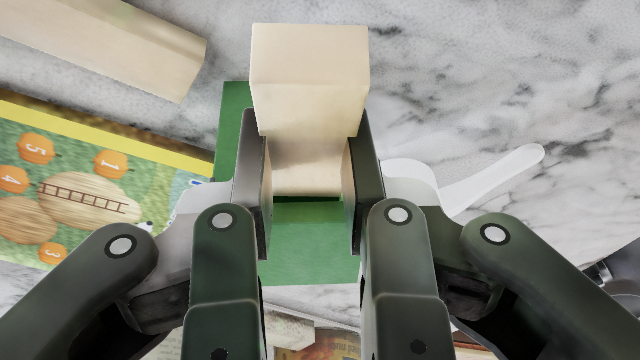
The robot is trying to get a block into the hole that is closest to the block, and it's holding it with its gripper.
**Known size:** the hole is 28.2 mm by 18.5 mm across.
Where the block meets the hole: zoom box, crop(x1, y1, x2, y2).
crop(160, 0, 470, 310)
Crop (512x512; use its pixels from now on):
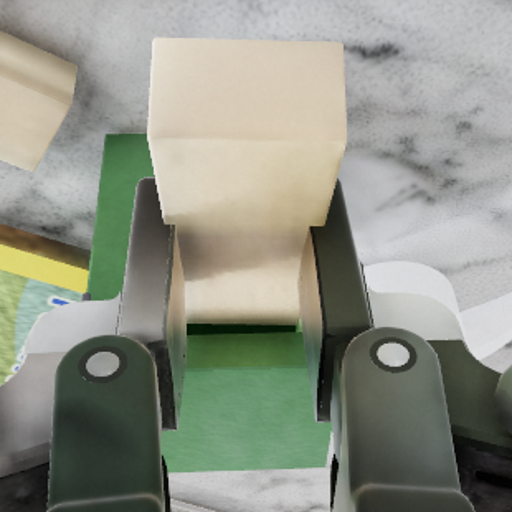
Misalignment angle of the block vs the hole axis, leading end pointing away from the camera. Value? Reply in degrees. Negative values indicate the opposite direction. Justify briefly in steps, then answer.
Leading end at (241,292)
50 mm back along its center line: (244,182)
If it were straight, that would be at (238,101)
The difference has a component of 67.7 px closer to the camera
At about 4.22 px/mm, that's 67.7 / 4.22 = 16.0 mm
Its back end leans asin(16.0 / 50) = 19° that way, so its leading end points farther from the camera
Final answer: +19
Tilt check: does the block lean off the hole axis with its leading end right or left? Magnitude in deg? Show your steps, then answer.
Leading end at (241,292)
50 mm back along its center line: (244,182)
If it were straight, that would be at (238,101)
The difference has a component of 4.9 px right
At about 6.33 px/mm, that's 4.9 / 6.33 = 0.8 mm
Its back end leans asin(0.8 / 50) = 1° that way, so its leading end points left
Final answer: Left, 1°
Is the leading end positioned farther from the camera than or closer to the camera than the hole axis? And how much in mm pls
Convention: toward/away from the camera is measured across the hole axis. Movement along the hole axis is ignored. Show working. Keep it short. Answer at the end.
Leading end at (241,292), hole at (239,298)
Gap along the axis ≈ 2.9 mm
Pushed straight in, it lands at (241,300)
Its miss has a component of 1.8 px closer to the camera
Scale that way ≈ 3.66 px/mm
Offset = 1.8 / 3.66 = 0.5 mm
Final answer: Closer, 0.5 mm
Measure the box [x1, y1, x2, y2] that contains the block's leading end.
[182, 259, 298, 325]
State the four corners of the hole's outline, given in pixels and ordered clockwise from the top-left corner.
(175,267), (301,264), (307,331), (173,335)
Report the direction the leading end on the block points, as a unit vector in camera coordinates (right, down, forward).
[-0.04, 0.33, 0.94]
